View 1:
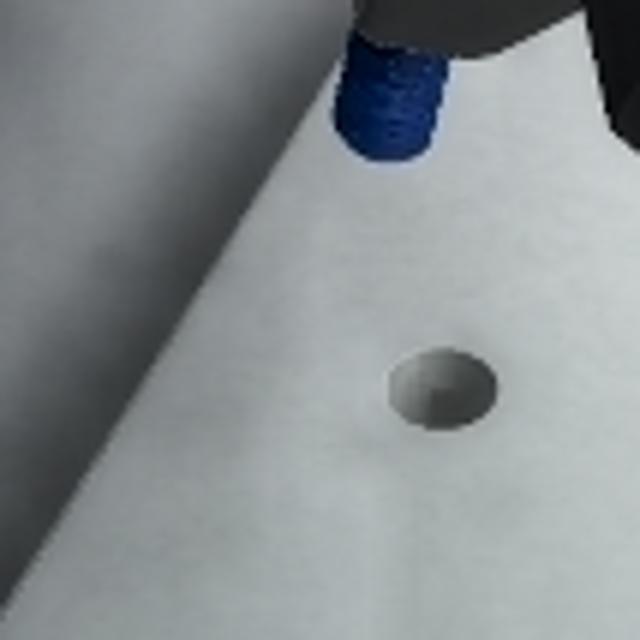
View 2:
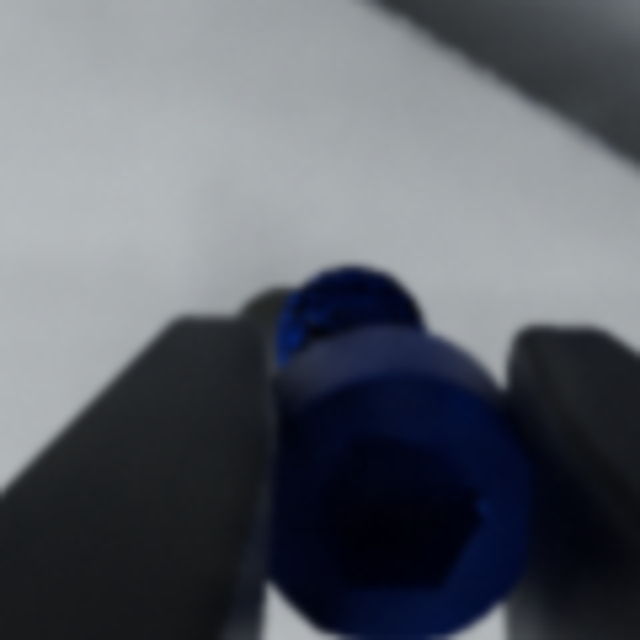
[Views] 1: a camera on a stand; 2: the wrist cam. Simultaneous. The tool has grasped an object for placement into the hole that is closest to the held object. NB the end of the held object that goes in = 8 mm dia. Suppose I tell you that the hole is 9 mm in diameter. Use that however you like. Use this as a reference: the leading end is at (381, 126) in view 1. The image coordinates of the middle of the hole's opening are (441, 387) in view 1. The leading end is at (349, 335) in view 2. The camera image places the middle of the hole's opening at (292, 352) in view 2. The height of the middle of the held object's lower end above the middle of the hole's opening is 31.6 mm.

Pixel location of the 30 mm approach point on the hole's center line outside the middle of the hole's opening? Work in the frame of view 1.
(447, 123)

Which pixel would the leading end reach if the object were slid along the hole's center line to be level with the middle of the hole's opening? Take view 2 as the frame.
(274, 272)

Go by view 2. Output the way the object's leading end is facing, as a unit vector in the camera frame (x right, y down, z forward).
[0.01, -0.22, 0.98]

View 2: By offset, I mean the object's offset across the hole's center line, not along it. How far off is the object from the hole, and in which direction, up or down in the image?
5.4 mm up

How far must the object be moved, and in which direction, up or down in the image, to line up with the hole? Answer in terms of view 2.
5.4 mm down

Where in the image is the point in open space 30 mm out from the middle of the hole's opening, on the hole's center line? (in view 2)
(366, 428)

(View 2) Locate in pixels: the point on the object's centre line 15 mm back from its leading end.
(372, 419)

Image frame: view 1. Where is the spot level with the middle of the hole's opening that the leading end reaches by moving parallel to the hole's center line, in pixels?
(378, 406)

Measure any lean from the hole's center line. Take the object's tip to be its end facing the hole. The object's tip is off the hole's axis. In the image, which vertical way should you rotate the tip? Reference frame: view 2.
Down

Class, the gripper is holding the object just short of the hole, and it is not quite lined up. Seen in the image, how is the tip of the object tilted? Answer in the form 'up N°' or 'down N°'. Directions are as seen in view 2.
up 8°

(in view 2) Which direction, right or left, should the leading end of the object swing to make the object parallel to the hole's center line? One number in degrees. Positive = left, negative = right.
5

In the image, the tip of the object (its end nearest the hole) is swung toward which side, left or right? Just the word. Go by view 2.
right

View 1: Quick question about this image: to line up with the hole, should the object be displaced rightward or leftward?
It should be displaced rightward.

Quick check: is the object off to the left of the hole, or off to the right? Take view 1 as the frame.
It's off to the left.
